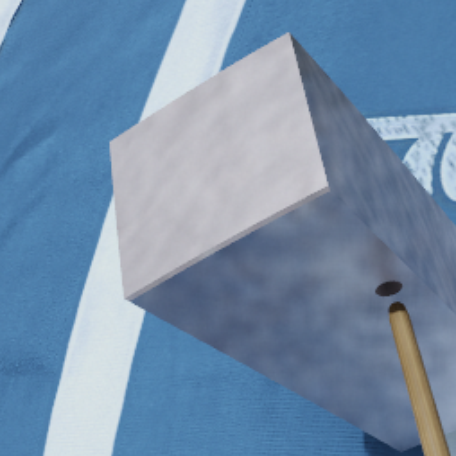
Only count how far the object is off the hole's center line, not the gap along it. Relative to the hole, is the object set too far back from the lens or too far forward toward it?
Too far back from the lens, 3 mm.
